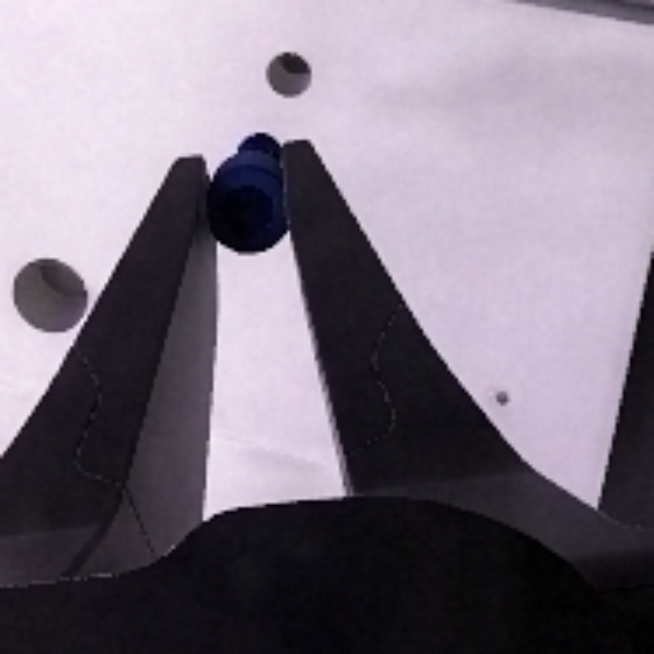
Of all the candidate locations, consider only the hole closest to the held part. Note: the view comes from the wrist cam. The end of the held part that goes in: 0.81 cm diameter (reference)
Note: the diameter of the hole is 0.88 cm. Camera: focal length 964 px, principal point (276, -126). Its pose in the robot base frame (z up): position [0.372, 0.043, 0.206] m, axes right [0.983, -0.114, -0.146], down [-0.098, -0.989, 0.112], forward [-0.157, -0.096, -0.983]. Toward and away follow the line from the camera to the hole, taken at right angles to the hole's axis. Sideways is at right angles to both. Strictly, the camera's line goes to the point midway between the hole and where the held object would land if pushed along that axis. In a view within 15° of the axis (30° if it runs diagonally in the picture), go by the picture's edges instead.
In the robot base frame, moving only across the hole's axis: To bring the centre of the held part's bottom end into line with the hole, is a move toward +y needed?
Yes
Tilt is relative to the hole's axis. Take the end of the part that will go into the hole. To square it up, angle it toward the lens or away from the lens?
Toward the lens
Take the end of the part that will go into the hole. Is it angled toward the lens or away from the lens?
Away from the lens
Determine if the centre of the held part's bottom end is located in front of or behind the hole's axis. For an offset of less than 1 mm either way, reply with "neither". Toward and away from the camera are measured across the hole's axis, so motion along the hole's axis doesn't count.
Behind
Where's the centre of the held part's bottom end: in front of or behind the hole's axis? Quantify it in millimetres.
4 mm behind
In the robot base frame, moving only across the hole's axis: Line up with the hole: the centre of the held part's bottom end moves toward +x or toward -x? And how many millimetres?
1 mm +x
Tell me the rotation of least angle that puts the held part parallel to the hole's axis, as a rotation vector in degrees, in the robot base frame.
[7, -7, 0]
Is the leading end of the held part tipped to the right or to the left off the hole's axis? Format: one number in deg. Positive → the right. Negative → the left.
-2.5
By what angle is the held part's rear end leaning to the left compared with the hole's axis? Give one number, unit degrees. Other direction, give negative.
-2.5
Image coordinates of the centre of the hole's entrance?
(289, 75)
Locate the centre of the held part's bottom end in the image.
(260, 155)
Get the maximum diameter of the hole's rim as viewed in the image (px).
45
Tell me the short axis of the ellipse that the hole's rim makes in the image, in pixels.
42
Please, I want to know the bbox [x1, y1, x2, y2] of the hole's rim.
[267, 53, 311, 96]
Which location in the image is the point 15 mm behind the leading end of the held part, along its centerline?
(254, 182)
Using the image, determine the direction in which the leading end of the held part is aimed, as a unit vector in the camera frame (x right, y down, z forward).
[0.04, 0.02, 1.00]
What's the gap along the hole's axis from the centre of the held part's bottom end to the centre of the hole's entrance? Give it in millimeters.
31 mm
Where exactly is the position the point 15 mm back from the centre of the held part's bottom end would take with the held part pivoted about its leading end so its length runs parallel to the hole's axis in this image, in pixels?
(244, 194)
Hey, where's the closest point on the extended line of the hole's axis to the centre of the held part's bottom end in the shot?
(264, 133)
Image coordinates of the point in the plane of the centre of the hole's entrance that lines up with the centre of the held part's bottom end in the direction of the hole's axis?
(285, 94)
